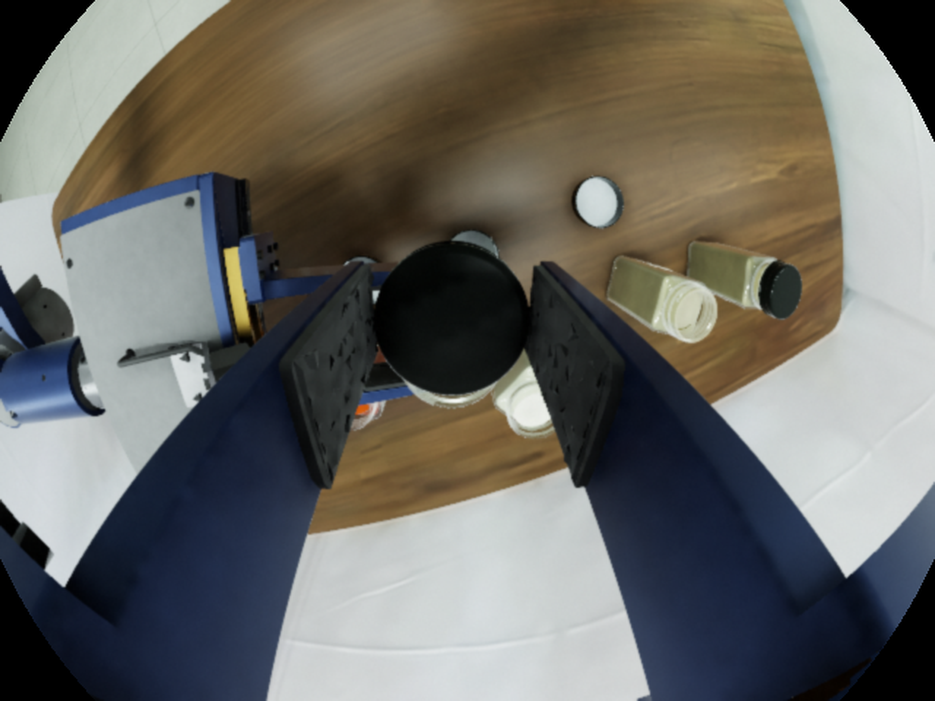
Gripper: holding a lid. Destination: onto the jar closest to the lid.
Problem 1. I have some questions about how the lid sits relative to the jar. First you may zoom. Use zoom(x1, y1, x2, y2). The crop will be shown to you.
zoom(220, 60, 650, 490)
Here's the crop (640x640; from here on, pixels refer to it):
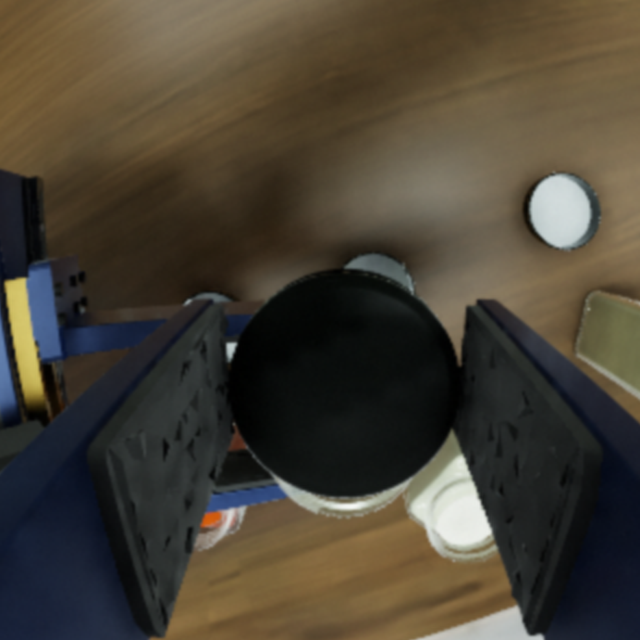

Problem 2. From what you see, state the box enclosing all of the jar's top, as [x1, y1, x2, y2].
[268, 382, 418, 518]

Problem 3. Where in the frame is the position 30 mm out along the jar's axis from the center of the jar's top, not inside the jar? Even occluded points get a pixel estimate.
[339, 523]

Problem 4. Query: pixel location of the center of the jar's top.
[342, 454]

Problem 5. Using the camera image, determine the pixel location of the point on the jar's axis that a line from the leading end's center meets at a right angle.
[341, 487]

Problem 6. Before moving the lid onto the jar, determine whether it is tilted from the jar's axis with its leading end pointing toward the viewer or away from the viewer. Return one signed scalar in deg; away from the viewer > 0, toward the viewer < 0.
5

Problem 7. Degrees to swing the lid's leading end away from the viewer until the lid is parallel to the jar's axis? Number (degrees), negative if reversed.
-5

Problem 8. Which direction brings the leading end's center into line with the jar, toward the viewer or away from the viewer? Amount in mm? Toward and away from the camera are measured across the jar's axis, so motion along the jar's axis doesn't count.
23.7 mm away

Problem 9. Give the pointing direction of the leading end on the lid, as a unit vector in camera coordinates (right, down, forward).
[-0.03, -0.30, 0.95]

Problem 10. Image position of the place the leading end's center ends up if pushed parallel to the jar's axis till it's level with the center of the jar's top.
[346, 356]

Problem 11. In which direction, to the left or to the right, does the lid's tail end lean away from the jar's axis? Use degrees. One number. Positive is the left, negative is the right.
0

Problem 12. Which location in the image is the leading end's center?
[344, 377]
